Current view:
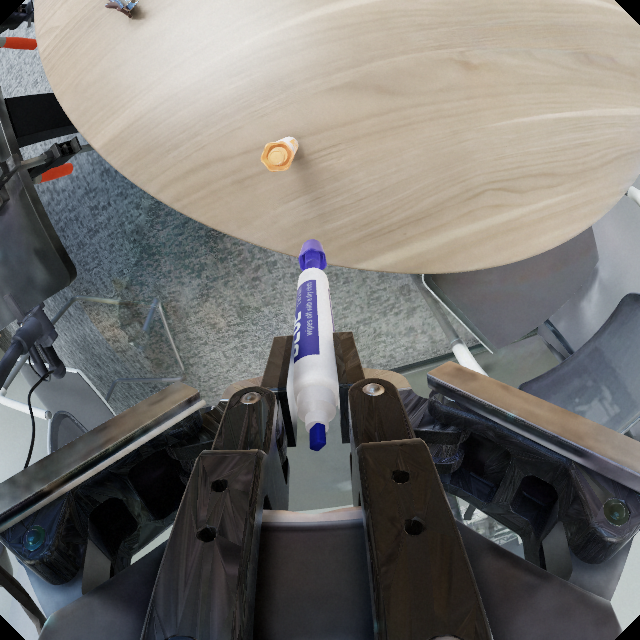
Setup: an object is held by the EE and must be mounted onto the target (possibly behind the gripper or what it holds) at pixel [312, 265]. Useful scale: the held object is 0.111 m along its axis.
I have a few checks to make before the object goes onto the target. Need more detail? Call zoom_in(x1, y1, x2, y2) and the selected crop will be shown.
zoom_in(270, 240, 370, 340)
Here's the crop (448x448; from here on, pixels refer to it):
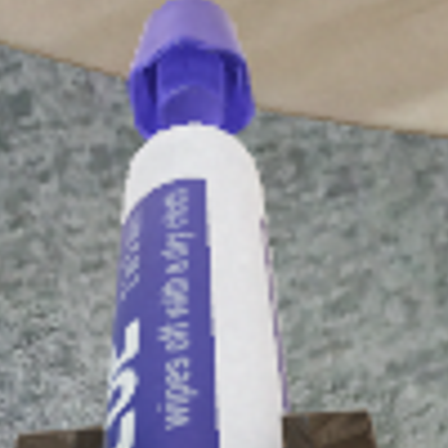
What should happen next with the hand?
Tilt the object's rear end 5.4° away from the camera, pivoting on its leading end. Move the object 0.0023 m away from the camera. Then guide it straight on.
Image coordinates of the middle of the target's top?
(191, 115)
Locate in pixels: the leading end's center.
(192, 184)
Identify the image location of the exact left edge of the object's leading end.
(127, 186)
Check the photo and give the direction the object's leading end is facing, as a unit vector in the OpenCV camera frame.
[-0.03, -0.52, 0.85]
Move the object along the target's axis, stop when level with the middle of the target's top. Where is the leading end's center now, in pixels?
(190, 101)
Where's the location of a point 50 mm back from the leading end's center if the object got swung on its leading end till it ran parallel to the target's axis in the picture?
(201, 432)
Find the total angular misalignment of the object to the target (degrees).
5.4°
